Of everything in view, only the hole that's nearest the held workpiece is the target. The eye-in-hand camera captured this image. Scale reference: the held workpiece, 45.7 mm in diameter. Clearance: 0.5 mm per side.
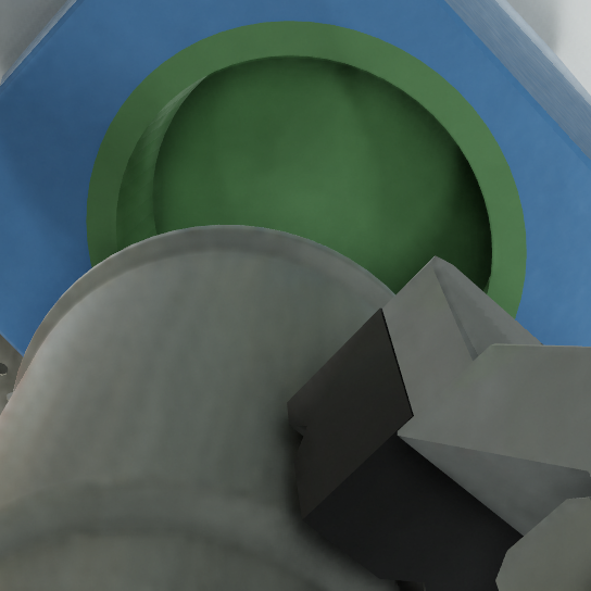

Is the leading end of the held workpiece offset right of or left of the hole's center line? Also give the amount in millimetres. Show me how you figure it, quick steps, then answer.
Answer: Leading end at [233, 435], hole at [297, 248]
Gap along the axis ≈ 27.9 mm
Pushed straight in, it lands at [294, 333]
Its miss has a component of 3.2 px left
Scale that way ≈ 7.96 px/mm
Offset = 3.2 / 7.96 = 0.4 mm
Answer: left, 0.4 mm
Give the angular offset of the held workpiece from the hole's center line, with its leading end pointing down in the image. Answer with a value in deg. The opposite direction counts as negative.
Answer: 3
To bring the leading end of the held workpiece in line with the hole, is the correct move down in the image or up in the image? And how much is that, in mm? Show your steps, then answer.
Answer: Leading end at [233, 435], hole at [297, 248]
Gap along the axis ≈ 27.9 mm
Pushed straight in, it lands at [294, 333]
Its miss has a component of 85.9 px down in the image
Scale that way ≈ 7.6 px/mm
Offset = 85.9 / 7.6 = 11.3 mm
Answer: up, 11.3 mm
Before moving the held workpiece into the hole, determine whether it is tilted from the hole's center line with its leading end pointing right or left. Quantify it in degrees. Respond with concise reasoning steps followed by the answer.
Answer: Leading end at [233, 435]
20 mm back along its center line: [211, 529]
If it were straight, that would be at [172, 537]
The difference has a component of 37.9 px right
At about 10.85 px/mm, that's 37.9 / 10.85 = 3.5 mm
Its tail end leans asin(3.5 / 20) = 10° that way, so its leading end points left
Answer: left, 10°
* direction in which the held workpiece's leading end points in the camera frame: [0.06, -0.29, 0.95]
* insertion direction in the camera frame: [0.23, -0.34, 0.91]
